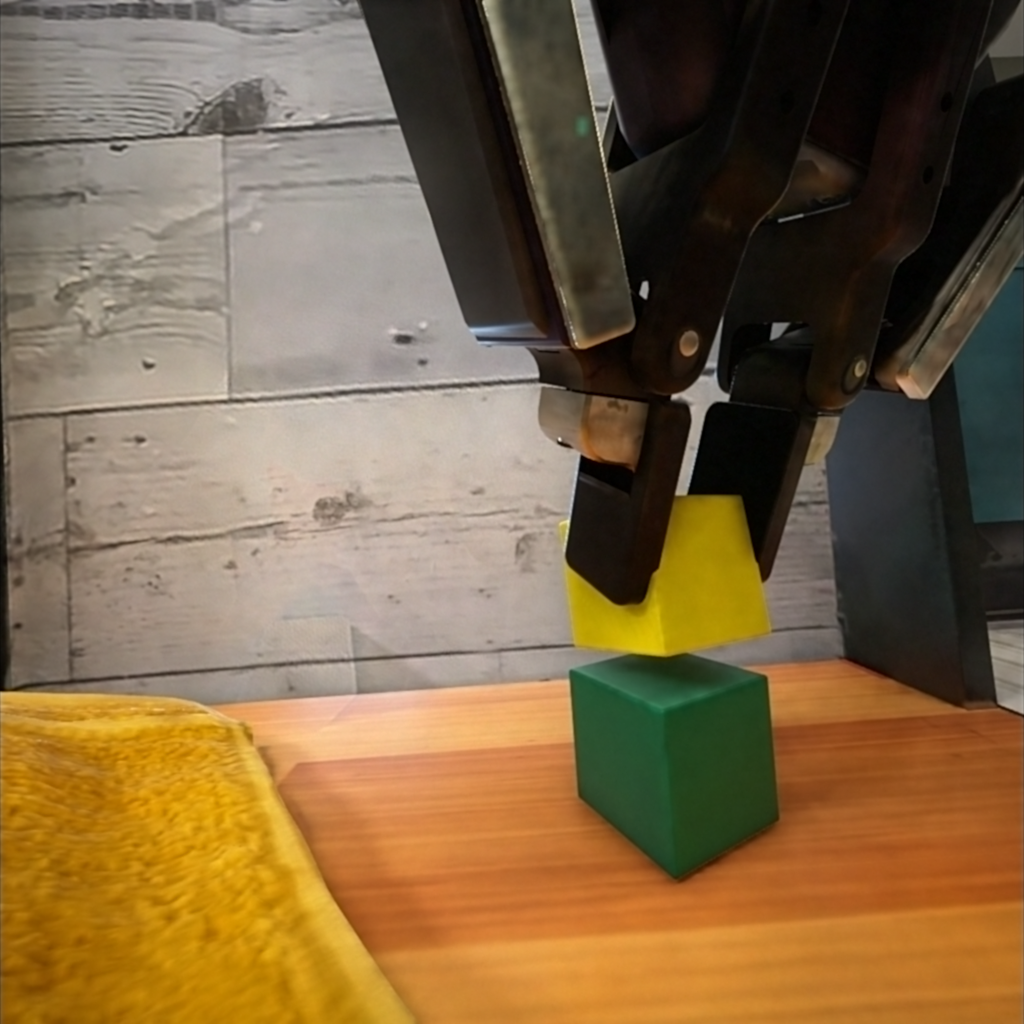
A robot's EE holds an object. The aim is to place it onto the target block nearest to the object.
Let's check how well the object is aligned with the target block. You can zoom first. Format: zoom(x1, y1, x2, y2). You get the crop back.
zoom(480, 500, 810, 830)
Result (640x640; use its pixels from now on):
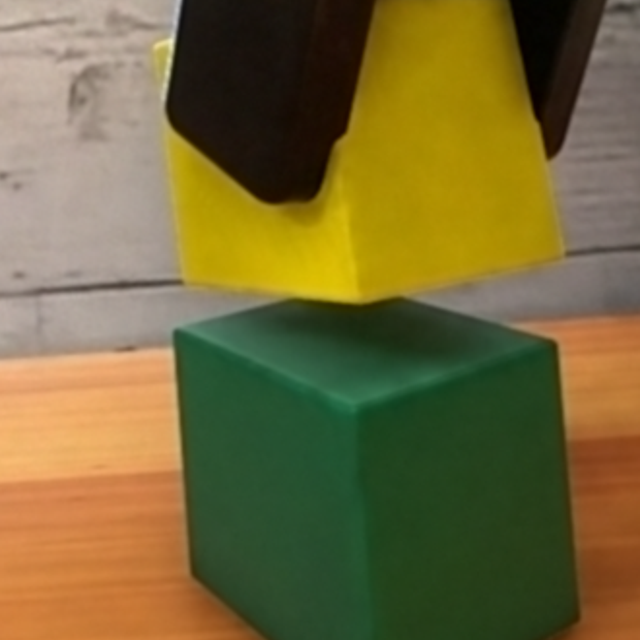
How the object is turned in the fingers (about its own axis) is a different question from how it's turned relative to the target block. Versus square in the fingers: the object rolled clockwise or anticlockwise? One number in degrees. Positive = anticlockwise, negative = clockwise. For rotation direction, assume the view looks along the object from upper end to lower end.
+1
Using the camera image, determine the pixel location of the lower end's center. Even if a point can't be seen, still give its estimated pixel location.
(363, 274)
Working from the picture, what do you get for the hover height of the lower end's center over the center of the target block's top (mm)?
6.0 mm
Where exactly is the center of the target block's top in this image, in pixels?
(352, 331)
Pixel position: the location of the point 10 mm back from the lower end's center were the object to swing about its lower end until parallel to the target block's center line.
(355, 185)
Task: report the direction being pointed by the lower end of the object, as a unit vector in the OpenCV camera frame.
[0.10, 0.98, -0.17]
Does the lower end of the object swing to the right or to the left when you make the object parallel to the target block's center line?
Left
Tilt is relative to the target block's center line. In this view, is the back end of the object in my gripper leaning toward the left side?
Yes
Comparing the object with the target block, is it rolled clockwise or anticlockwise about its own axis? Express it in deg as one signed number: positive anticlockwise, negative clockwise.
0
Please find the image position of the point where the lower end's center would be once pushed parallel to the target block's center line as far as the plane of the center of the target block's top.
(367, 328)
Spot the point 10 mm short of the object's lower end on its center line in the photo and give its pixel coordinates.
(348, 184)
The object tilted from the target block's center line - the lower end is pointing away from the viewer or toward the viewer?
Toward
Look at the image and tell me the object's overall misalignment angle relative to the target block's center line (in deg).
9°
